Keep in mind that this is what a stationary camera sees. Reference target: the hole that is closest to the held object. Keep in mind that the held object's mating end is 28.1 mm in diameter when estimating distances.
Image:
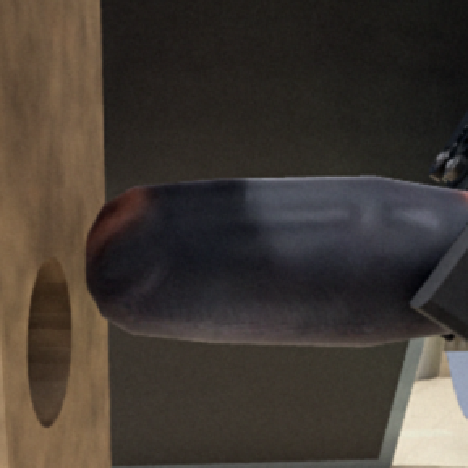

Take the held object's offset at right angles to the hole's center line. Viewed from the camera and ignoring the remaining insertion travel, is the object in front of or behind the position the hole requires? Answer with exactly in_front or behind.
behind

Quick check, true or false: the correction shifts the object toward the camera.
True

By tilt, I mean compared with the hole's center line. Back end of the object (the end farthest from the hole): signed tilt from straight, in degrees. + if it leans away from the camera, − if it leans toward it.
7.1°

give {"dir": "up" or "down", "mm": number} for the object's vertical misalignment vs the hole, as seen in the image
{"dir": "up", "mm": 14}
